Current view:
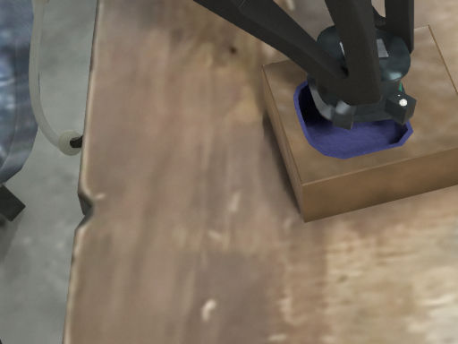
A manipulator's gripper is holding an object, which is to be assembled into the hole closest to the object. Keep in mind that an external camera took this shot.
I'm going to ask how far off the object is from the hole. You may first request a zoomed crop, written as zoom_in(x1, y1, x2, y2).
zoom_in(240, 0, 450, 210)
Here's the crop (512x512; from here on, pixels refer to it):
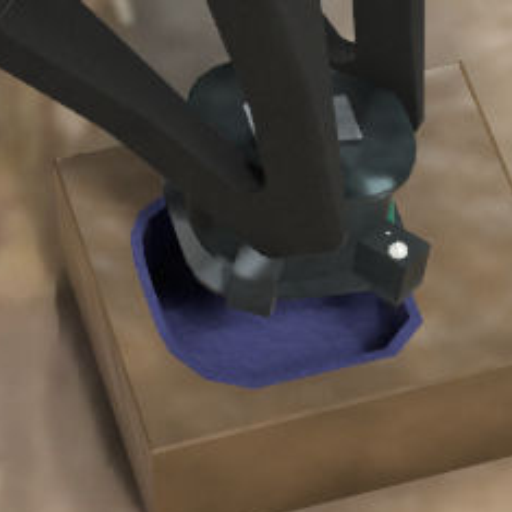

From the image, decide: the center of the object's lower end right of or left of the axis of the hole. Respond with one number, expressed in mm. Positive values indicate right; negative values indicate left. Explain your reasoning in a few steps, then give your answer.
Leading end at (286, 228), hole at (270, 274)
Gap along the axis ≈ 13.0 mm
Pushed straight in, it lands at (287, 279)
Its miss has a component of 16.9 px right
Scale that way ≈ 6.3 px/mm
Offset = 16.9 / 6.3 = 2.7 mm
=> 2.7

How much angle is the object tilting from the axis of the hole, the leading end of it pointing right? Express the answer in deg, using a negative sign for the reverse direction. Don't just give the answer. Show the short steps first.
Leading end at (286, 228)
10 mm back along its center line: (295, 182)
If it were straight, that would be at (285, 187)
The difference has a component of 10.2 px right
At about 6.49 px/mm, that's 10.2 / 6.49 = 1.6 mm
Its tail end leans asin(1.6 / 10) = 9° that way, so its leading end points left
=> -9

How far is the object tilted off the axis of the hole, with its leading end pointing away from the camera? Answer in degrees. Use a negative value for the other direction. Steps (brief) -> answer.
If it were straight, the object would be seen about 38° from end-on
It's seen about 46° from end-on
Its tail end leans 46 - 38 = 8° away from the camera, so its leading end points toward the camera
=> -8

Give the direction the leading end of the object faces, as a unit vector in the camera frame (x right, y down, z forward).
[-0.08, 0.67, 0.74]

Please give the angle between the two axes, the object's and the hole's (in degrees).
11°
